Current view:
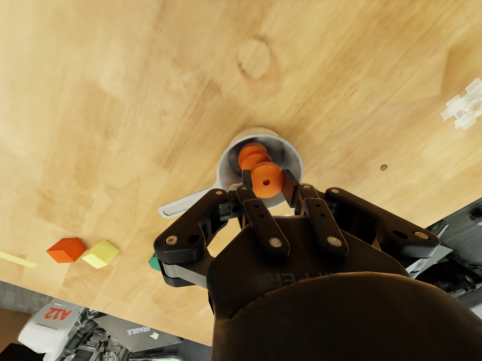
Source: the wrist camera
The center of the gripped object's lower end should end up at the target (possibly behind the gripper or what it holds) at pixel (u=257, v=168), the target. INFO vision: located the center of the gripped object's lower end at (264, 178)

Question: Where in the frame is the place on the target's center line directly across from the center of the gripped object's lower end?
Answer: (258, 177)
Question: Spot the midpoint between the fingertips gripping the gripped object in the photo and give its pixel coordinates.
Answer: (264, 177)
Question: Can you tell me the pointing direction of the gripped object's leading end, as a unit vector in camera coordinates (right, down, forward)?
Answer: [-0.03, -0.43, 0.90]
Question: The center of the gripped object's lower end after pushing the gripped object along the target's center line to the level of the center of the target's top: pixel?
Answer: (262, 169)
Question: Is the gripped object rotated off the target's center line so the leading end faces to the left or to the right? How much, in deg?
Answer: 4° left
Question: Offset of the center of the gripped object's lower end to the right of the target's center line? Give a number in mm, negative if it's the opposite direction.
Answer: 6
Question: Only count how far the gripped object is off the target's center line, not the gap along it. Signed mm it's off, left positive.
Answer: -6 mm
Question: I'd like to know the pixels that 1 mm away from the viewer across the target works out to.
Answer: 0.8
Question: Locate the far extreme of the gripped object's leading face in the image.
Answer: (267, 193)
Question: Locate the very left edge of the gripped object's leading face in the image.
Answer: (247, 181)
